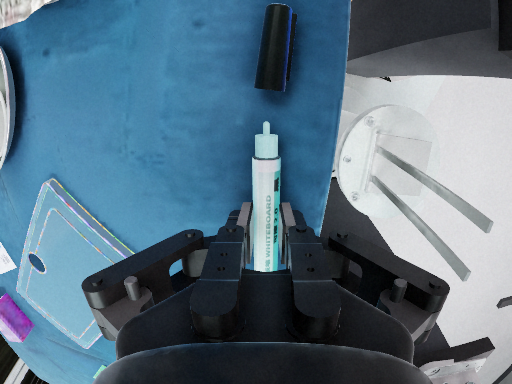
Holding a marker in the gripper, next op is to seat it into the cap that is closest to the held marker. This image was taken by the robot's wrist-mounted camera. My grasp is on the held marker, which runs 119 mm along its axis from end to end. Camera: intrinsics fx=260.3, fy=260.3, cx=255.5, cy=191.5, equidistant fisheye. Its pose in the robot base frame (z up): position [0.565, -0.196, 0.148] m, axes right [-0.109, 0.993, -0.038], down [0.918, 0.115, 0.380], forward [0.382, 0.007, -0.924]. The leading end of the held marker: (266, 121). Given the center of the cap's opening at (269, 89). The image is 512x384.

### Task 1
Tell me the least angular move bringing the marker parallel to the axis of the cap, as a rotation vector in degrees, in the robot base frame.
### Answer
[0, 1, -7]

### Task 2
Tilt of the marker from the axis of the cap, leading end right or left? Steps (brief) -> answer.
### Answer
Leading end at (266, 121)
50 mm back along its center line: (266, 206)
If it were straight, that would be at (256, 204)
The difference has a component of 10.2 px right
At about 1.67 px/mm, that's 10.2 / 1.67 = 6.1 mm
Its rear end leans asin(6.1 / 50) = 7° that way, so its leading end points left
So: left

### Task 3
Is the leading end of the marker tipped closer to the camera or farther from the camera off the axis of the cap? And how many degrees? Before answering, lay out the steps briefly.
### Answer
If it were straight, the marker would be seen about 97° from end-on
It's seen about 96° from end-on
Its rear end leans 97 - 96 = 1° closer to the camera, so its leading end points farther from the camera
So: farther, 1°

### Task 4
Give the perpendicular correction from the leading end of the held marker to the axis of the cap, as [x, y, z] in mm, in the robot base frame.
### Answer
[0.0, -0.5, 2.1]

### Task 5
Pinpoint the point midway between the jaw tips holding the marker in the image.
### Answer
(266, 221)

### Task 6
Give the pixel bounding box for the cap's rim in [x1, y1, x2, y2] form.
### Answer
[256, 88, 282, 91]

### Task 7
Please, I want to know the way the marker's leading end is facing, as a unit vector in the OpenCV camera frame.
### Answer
[-0.01, -0.93, -0.36]

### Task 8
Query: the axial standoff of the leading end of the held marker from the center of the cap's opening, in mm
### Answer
17.2 mm

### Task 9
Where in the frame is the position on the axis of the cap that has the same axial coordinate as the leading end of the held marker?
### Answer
(265, 121)

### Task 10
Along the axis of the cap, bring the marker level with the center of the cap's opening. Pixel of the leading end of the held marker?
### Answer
(270, 90)
